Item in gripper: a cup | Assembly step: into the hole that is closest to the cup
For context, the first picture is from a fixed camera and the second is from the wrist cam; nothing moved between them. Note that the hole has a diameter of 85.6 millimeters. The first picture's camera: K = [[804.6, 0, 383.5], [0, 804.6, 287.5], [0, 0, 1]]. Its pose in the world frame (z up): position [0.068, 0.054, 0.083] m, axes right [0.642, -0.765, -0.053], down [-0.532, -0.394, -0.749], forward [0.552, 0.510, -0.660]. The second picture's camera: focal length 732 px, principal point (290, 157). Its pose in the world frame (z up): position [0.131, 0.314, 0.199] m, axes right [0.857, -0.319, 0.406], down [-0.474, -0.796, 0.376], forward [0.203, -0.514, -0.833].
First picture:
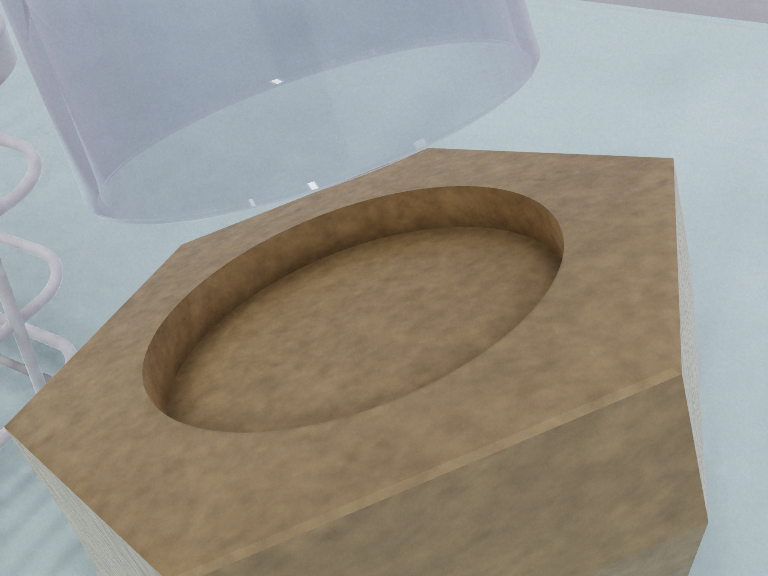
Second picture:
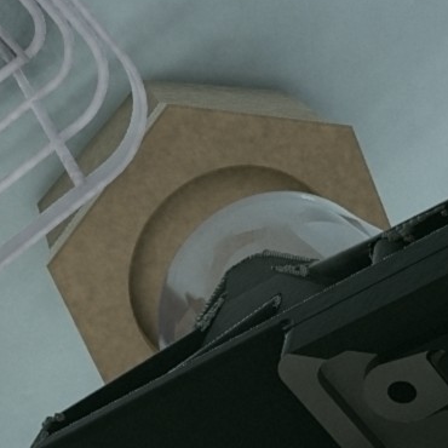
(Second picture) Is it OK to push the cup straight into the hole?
No. Shift the cup 4.4 mm to the left and 3.5 mm toward the top of the picture. Then push it straight in.
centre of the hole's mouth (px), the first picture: (346, 286)
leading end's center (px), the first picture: (311, 121)
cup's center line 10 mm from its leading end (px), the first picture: (292, 66)
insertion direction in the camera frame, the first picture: [0.31, 0.84, 0.45]
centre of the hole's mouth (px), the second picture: (244, 277)
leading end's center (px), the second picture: (278, 311)
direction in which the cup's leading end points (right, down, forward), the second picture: [-0.30, -0.07, 0.95]
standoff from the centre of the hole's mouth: 33.8 mm
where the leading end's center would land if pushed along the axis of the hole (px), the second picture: (255, 285)
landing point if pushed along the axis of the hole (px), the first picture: (372, 282)
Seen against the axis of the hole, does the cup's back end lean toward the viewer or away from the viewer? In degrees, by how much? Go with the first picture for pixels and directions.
1 degree away
